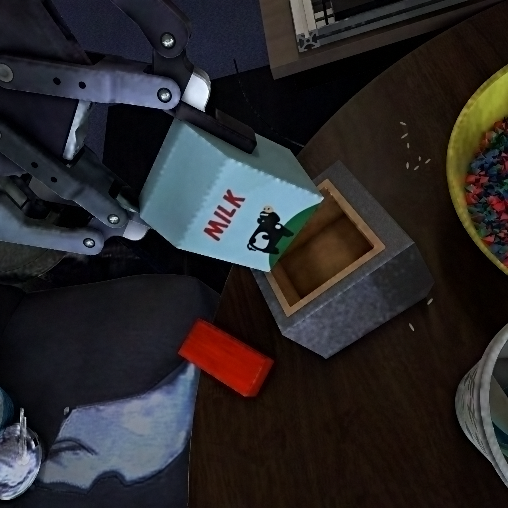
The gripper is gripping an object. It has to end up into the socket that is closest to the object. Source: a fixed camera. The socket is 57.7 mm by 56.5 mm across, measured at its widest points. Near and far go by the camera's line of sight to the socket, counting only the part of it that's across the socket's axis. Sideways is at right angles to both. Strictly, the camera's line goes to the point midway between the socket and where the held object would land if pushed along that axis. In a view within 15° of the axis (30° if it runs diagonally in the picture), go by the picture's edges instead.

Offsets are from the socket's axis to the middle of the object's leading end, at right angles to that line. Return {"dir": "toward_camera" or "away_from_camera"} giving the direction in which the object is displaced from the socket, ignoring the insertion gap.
{"dir": "away_from_camera"}
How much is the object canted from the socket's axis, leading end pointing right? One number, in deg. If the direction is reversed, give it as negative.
21
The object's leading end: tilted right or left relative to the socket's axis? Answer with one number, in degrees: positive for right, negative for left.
21
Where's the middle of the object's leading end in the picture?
(279, 209)
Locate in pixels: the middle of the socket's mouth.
(308, 243)
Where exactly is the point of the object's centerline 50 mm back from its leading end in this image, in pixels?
(198, 180)
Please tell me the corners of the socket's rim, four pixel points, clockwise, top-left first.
(254, 241), (325, 185), (375, 247), (289, 307)
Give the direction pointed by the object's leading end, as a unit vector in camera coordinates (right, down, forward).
[0.83, 0.23, 0.51]
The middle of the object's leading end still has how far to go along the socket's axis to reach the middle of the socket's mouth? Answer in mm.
29.8 mm
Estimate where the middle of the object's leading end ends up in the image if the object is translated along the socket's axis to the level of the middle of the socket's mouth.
(303, 233)
